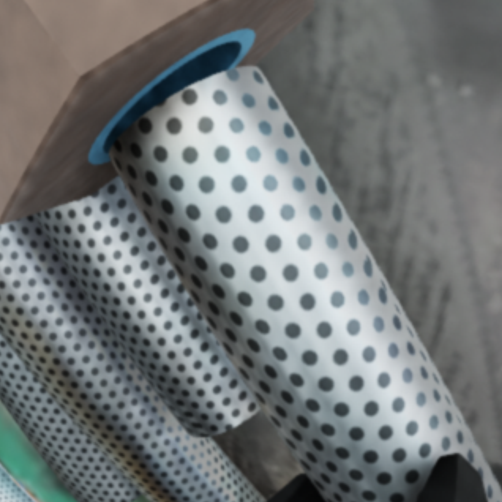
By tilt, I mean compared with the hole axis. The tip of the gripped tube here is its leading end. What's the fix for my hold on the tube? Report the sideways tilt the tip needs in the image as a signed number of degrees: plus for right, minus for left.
-8°

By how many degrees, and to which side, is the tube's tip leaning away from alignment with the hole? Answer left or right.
8 degrees, right

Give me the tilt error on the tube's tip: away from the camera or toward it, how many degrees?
Away from the camera, 4°

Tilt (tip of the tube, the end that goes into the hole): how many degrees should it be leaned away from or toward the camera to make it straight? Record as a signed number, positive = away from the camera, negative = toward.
-4°

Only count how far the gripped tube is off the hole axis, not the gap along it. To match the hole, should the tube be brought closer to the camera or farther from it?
Farther

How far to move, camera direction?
2.5 mm away from the camera.

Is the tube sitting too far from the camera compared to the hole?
No
